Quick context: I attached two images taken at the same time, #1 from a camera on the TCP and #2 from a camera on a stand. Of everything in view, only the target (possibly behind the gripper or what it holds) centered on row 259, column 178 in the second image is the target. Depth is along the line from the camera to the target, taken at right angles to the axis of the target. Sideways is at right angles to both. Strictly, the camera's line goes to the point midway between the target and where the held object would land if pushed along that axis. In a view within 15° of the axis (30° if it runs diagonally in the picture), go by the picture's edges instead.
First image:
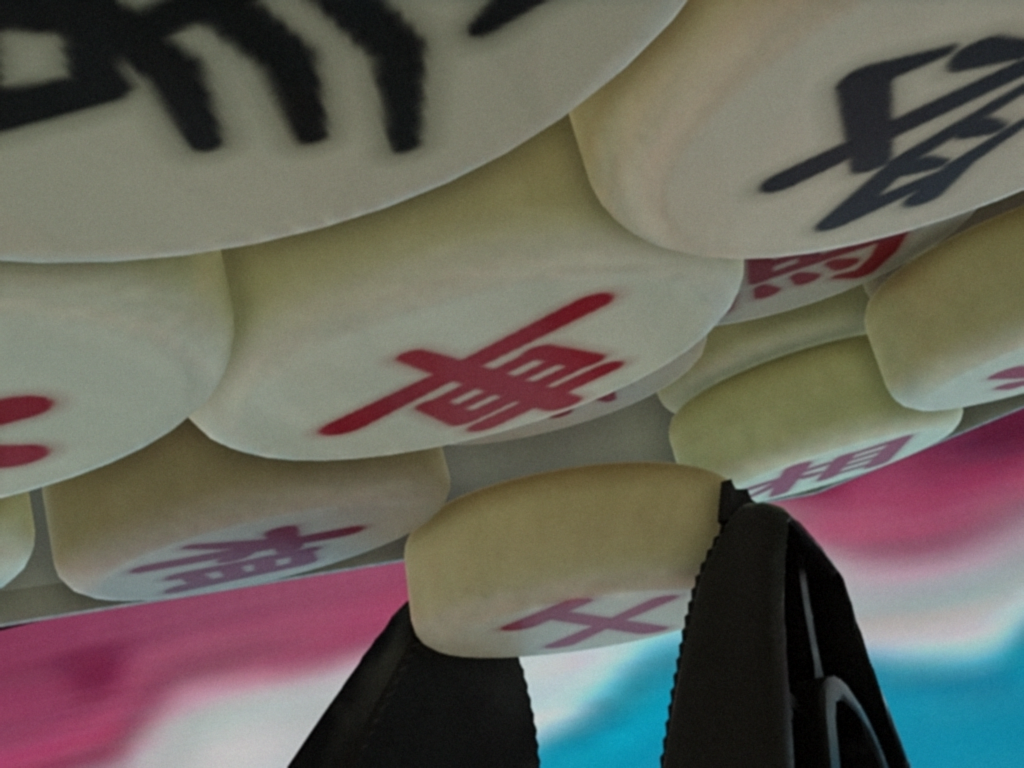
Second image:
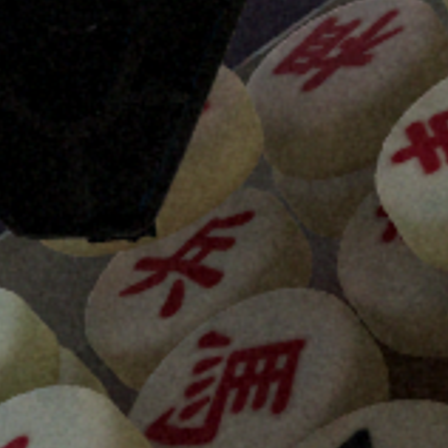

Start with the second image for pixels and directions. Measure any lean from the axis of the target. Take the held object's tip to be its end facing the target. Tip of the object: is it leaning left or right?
Left.
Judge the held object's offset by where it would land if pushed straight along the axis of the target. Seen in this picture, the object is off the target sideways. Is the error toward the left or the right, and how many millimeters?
Toward the right, 3.0 mm
